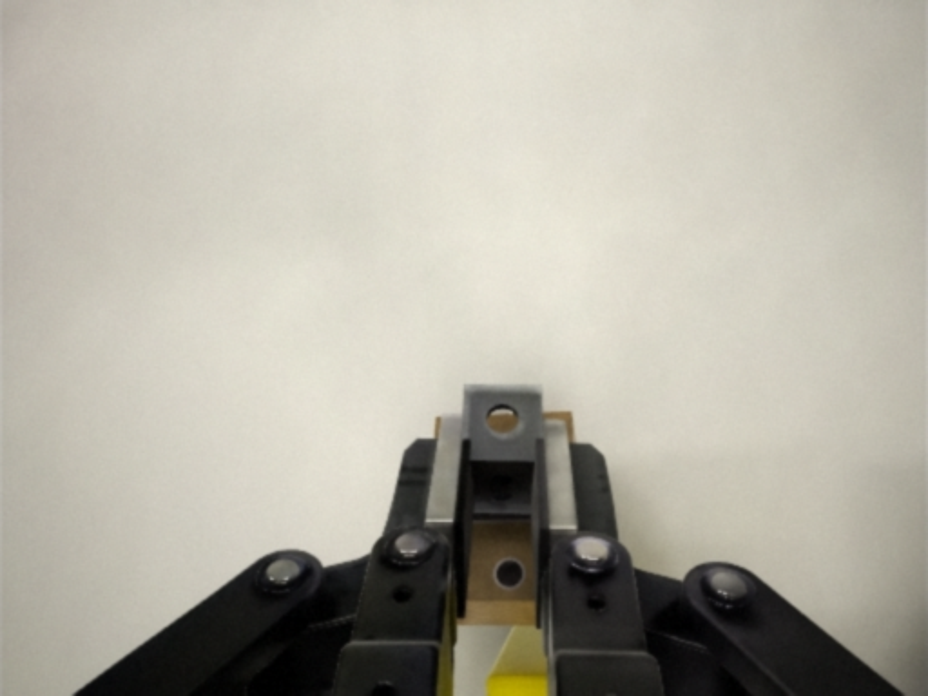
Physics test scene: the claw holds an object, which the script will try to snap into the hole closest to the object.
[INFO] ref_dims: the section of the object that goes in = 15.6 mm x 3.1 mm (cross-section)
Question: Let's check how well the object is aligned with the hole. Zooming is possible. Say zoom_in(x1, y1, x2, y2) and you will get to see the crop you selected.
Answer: zoom_in(410, 370, 600, 560)
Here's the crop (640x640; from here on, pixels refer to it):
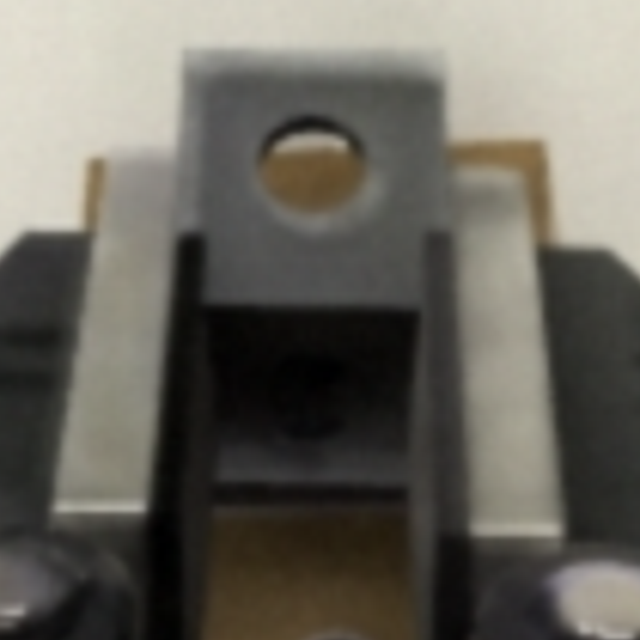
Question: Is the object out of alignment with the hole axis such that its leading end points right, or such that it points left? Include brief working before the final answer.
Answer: Leading end at [310, 461]
20 mm back along its center line: [311, 331]
If it were straight, that would be at [260, 333]
The difference has a component of 48.6 px right
At about 17.2 px/mm, that's 48.6 / 17.2 = 2.8 mm
Its tail end leans asin(2.8 / 20) = 8° that way, so its leading end points left
Final answer: Left
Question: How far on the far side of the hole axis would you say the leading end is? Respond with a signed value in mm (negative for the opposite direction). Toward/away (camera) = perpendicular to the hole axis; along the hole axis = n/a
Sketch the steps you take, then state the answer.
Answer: Leading end at [310, 461], hole at [340, 463]
Gap along the axis ≈ 2.5 mm
Pushed straight in, it lands at [316, 475]
Its miss has a component of 2.0 px toward the camera
Scale that way ≈ 14.43 px/mm
Offset = 2.0 / 14.43 = 0.1 mm
Final answer: -0.1
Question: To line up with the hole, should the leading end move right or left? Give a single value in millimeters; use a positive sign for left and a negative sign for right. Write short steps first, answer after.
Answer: Leading end at [310, 461], hole at [340, 463]
Gap along the axis ≈ 2.5 mm
Pushed straight in, it lands at [316, 475]
Its miss has a component of 26.7 px left
Scale that way ≈ 15.28 px/mm
Offset = 26.7 / 15.28 = 1.7 mm
Final answer: -1.7
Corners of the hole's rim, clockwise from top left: [207, 426], [477, 421], [478, 502], [203, 506]
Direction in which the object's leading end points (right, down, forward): [0.04, 0.55, 0.83]
